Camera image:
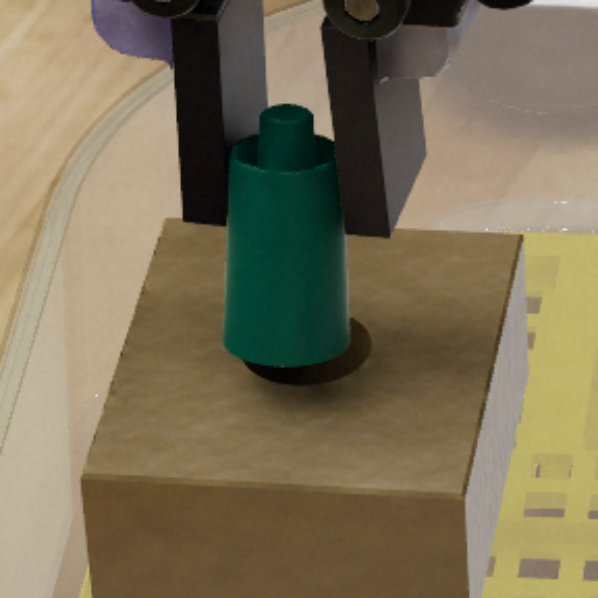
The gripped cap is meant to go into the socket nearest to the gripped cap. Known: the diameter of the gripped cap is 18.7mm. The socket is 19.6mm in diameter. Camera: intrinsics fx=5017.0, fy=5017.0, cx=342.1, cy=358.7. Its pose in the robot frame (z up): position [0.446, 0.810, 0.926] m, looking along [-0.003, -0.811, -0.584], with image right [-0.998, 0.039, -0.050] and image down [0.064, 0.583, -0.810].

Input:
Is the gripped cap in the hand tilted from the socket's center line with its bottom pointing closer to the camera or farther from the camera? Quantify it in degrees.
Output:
closer, 11.1 deg

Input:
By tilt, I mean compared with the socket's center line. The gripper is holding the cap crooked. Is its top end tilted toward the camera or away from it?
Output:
away

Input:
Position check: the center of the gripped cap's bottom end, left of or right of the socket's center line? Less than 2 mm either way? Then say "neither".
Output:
left

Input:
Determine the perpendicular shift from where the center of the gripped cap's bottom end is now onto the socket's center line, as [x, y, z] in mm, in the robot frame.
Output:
[-2.8, -7.9, 0.0]

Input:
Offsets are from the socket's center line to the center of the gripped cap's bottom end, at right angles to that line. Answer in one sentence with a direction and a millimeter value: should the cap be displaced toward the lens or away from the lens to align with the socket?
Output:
It should be displaced 7.9 mm away from the lens.

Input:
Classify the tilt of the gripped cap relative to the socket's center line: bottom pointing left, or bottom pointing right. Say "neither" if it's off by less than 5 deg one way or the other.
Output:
neither

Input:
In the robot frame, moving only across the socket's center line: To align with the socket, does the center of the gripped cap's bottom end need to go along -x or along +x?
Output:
-x

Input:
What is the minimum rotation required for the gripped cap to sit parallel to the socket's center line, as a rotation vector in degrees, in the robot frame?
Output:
[-11, 4, 0]

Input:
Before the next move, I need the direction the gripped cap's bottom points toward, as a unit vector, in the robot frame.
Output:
[0.06, 0.19, -0.98]

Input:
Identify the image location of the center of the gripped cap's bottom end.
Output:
(286, 340)

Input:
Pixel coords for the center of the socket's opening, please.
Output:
(305, 346)

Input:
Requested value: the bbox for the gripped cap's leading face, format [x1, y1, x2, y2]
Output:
[222, 314, 349, 367]

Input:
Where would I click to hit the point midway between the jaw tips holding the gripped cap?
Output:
(303, 191)

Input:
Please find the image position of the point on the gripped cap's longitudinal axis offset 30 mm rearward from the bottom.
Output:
(286, 151)

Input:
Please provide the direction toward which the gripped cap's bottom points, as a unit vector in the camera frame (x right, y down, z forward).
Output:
[-0.01, 0.91, 0.42]

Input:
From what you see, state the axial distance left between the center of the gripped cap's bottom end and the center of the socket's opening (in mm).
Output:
6.9 mm

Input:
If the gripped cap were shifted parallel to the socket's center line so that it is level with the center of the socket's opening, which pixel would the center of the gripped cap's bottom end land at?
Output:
(288, 378)

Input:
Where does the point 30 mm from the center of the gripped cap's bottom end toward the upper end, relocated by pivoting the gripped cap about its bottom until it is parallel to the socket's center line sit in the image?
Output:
(274, 171)

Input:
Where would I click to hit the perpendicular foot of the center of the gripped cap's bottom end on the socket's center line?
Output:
(303, 308)

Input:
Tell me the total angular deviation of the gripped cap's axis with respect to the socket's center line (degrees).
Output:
11.8 deg
